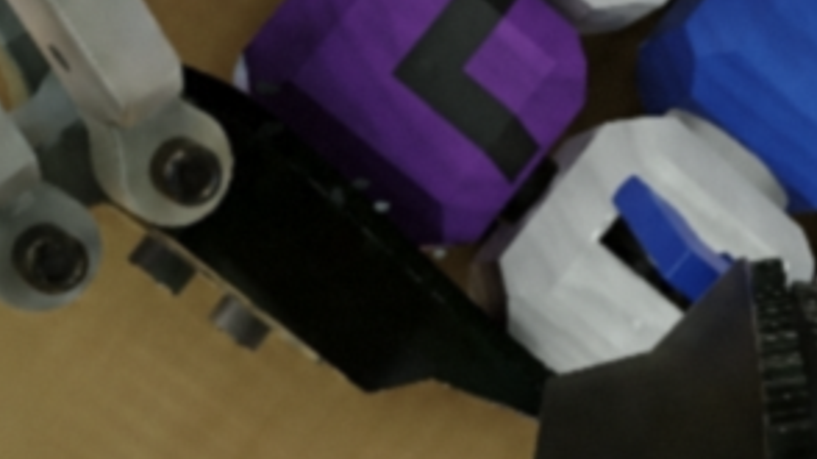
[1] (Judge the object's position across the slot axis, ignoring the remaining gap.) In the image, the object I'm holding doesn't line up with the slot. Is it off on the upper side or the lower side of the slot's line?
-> upper
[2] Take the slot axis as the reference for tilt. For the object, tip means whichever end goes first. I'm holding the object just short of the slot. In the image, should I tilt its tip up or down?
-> Down
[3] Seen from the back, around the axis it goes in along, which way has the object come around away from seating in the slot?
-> Counterclockwise
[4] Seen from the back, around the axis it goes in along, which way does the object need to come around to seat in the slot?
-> Clockwise
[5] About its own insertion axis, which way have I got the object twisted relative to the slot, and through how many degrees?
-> Counterclockwise, through 2 degrees.
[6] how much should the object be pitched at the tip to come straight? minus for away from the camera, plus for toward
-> +4°
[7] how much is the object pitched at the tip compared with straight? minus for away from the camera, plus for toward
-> -4°
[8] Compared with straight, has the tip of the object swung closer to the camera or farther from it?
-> farther
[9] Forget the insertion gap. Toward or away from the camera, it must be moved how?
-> Away from the camera
